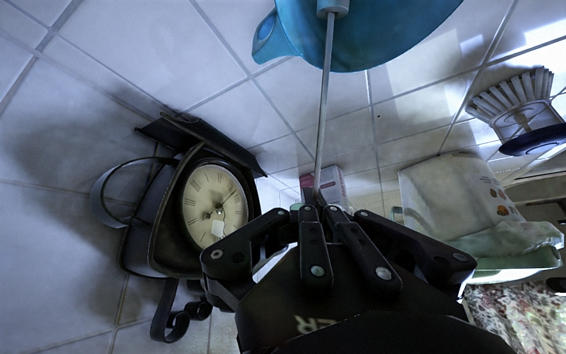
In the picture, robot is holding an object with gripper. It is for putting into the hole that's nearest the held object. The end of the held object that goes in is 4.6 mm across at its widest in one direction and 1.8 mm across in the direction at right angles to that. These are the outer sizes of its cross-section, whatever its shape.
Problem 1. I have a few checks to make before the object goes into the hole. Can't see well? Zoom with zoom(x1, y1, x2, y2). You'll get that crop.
zoom(290, 0, 390, 100)
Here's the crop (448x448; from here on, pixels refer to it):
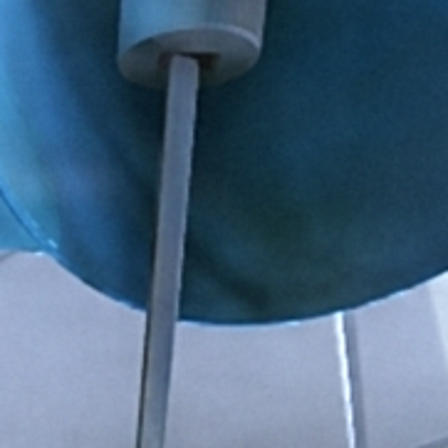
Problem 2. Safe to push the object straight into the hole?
No. Turn the object 21° anticlockwise, as seen from its back end. Move the object 4.1 mm away from the viewer. Then guide it straight in.
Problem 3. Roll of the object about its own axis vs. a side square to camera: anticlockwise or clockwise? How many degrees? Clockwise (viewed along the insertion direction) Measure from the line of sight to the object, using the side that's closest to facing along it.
Hard to tell from this view: probably between 38° clockwise and 5° clockwise. I'd look again from closer, or from another side.
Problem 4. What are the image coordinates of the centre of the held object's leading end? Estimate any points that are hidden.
(182, 59)
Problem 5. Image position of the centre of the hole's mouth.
(187, 61)
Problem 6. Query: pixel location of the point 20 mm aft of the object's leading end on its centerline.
(166, 233)
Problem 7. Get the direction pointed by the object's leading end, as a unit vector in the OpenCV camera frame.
[0.03, -0.94, -0.33]
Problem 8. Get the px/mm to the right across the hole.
7.5
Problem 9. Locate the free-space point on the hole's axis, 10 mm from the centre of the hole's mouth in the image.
(179, 149)
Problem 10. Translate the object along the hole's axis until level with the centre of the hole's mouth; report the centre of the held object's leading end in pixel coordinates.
(183, 48)
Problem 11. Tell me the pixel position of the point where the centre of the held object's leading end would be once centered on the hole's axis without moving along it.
(186, 71)
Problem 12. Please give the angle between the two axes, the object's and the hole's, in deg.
1°
